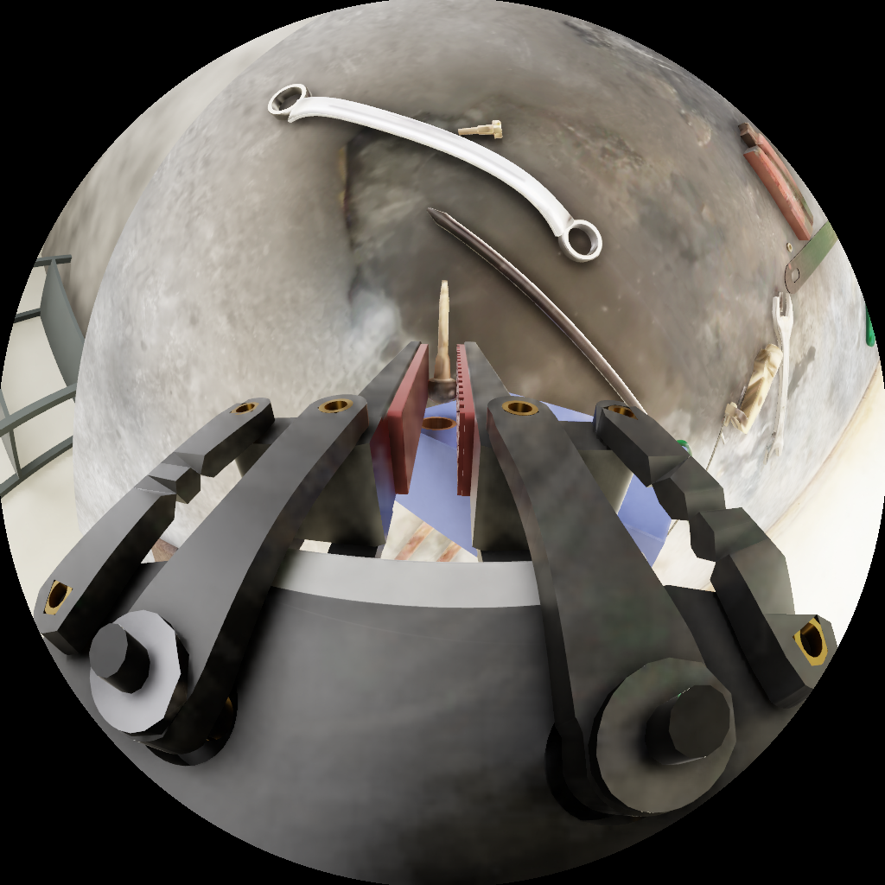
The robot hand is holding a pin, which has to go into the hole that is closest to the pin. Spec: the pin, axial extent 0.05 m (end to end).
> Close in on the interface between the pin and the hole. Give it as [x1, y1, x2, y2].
[360, 300, 520, 460]
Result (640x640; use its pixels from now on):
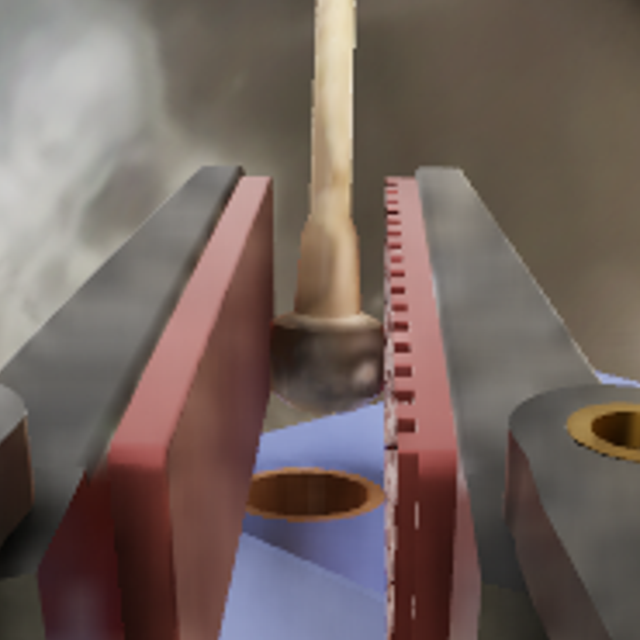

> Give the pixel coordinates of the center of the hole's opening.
(304, 493)

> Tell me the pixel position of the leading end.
(325, 406)

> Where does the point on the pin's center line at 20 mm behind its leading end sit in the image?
(330, 215)

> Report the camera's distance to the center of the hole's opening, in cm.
12.8 cm

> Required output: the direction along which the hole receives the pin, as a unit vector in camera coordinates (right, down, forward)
[-0.02, 0.91, 0.41]

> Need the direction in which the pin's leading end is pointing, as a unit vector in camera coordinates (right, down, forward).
[-0.03, 0.92, 0.40]

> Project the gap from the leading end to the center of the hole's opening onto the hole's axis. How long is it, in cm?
0.86 cm

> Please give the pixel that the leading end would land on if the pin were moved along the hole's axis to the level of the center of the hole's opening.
(324, 484)

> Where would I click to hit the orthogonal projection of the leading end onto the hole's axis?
(305, 414)

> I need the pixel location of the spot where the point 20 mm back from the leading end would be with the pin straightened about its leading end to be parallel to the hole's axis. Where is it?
(328, 215)

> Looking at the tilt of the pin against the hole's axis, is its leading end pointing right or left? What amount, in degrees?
1° left

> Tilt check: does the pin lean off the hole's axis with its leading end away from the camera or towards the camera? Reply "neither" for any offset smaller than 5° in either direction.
neither

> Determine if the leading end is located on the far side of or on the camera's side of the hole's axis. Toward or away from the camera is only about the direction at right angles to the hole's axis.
Far side

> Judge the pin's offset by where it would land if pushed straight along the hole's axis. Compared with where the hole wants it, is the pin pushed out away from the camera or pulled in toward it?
Pushed out

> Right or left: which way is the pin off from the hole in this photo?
It's off to the right.

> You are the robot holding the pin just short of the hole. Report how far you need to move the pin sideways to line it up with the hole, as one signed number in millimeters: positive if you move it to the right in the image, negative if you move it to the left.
-2.0 mm
